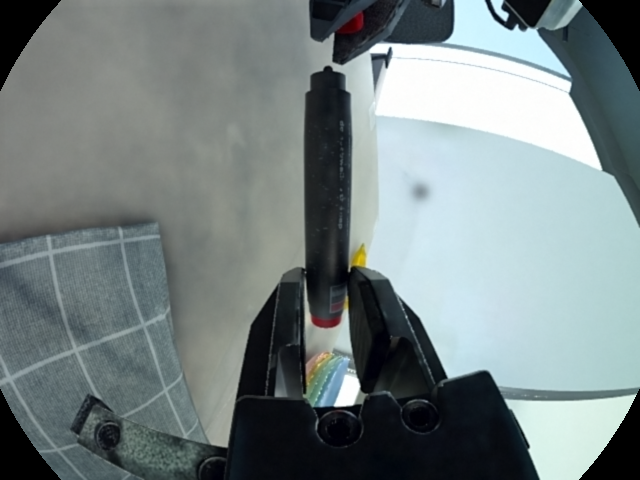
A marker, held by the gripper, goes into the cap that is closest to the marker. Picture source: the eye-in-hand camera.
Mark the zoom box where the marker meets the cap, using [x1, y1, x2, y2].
[230, 0, 480, 250]
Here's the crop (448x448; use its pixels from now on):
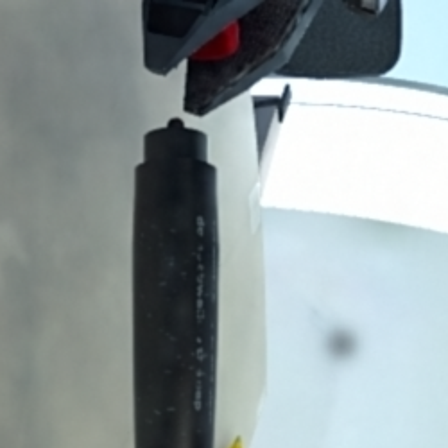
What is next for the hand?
Tilt the marker's tail end 5° left, pivoting on its leading end. Move the marker 3.5 mm right and 3.3 mm away from the camera. Then slide it straight in.
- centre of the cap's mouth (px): (198, 41)
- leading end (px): (175, 117)
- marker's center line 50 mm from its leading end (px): (175, 338)
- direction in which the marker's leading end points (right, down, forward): [0.00, -0.96, -0.29]
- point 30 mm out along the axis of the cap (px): (188, 147)
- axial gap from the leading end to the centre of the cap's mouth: 24.2 mm
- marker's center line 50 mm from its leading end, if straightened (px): (154, 336)
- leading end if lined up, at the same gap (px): (191, 124)
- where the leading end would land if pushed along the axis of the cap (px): (184, 33)
